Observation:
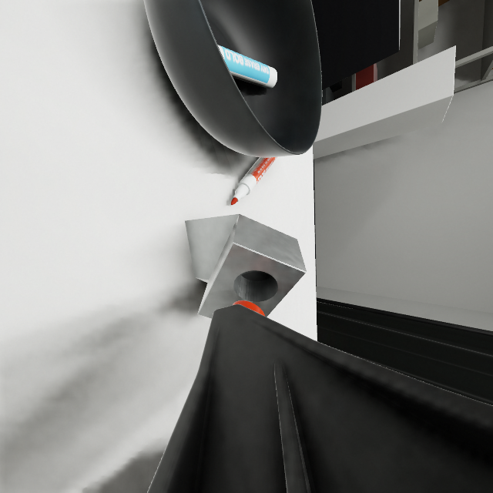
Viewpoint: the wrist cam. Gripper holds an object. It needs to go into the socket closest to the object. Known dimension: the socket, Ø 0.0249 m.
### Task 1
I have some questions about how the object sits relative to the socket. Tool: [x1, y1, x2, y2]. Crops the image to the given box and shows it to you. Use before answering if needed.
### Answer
[200, 240, 300, 340]
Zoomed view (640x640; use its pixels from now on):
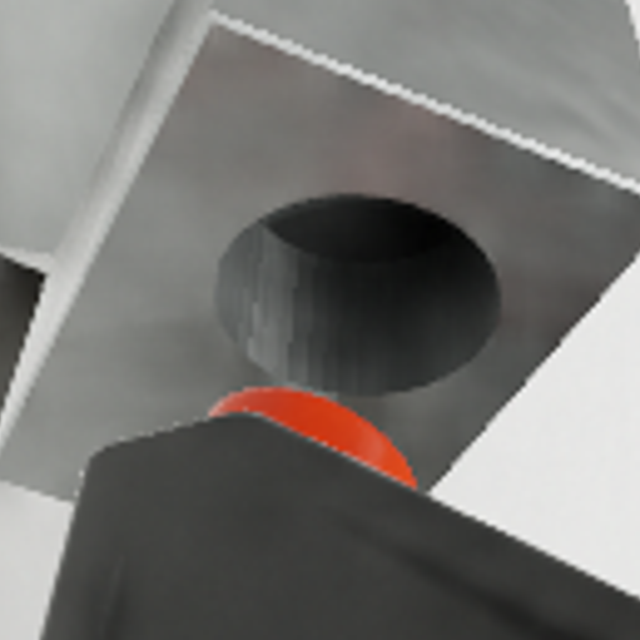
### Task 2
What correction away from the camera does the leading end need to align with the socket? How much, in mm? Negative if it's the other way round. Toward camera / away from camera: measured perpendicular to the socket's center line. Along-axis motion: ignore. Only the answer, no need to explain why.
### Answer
1.3
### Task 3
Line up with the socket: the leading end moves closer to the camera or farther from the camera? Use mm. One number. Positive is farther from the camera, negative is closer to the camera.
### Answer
1.3
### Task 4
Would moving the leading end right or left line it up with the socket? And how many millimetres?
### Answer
2.8 mm right
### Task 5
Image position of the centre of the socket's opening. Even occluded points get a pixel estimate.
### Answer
(355, 302)
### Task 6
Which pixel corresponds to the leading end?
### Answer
(311, 466)
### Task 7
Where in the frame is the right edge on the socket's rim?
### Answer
(499, 311)
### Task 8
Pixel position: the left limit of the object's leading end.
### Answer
(207, 430)
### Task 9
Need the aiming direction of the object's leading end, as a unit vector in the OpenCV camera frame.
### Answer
[0.36, -0.53, 0.77]
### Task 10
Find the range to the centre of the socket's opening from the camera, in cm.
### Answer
10.7 cm
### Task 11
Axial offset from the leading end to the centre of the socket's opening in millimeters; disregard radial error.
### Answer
17.8 mm
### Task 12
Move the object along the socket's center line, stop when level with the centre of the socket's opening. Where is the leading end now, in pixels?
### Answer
(323, 289)
